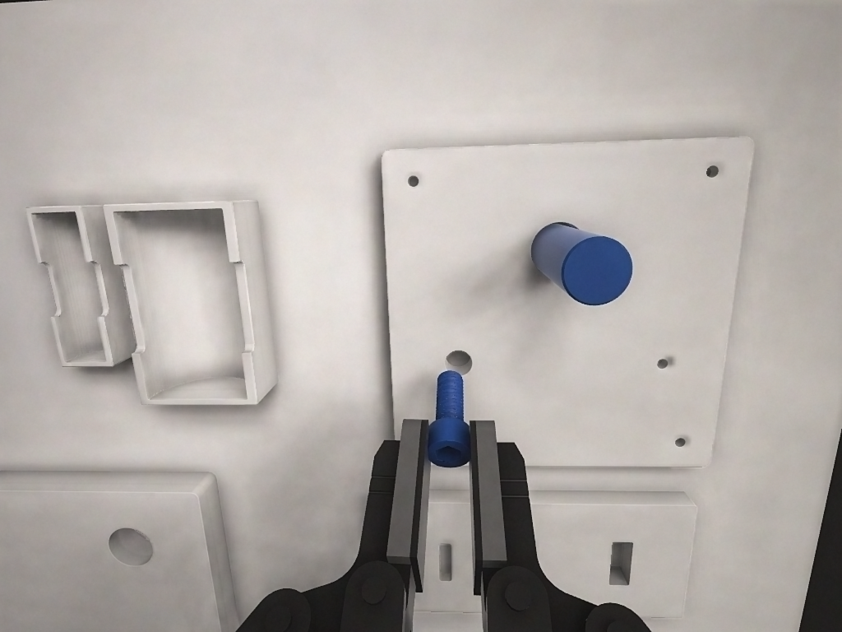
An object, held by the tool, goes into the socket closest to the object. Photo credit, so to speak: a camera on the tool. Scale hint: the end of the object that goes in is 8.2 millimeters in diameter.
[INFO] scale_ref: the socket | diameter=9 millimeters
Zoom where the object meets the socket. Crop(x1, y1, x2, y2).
crop(340, 290, 510, 460)
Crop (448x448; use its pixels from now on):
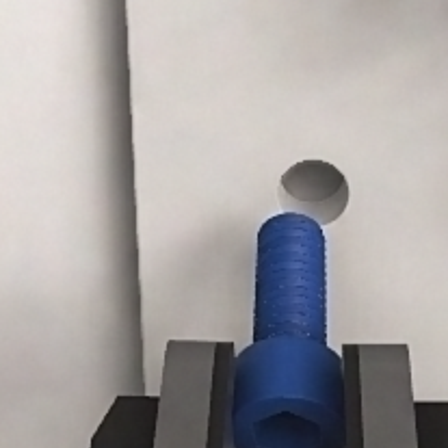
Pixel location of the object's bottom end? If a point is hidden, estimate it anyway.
x=291, y=236
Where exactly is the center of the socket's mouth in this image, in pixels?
x=313, y=194
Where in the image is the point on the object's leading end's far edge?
x=292, y=259
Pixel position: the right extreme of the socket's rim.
x=348, y=193
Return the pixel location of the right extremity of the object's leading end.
x=325, y=236
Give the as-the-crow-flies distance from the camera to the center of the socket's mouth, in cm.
16.2 cm
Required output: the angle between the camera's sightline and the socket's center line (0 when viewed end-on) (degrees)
20°
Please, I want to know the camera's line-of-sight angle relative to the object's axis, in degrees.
47°
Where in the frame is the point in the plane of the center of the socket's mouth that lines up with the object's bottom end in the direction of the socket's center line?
x=291, y=206
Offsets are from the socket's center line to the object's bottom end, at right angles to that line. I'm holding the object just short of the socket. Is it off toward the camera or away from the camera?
It's off away from the camera.
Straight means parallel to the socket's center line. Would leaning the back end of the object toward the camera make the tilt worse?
No
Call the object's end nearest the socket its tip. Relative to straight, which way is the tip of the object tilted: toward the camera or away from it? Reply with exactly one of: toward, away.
toward
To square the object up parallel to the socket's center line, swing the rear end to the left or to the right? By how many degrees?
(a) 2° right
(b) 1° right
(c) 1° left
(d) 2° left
a
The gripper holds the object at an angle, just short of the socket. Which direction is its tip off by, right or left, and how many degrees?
Right, 2 degrees
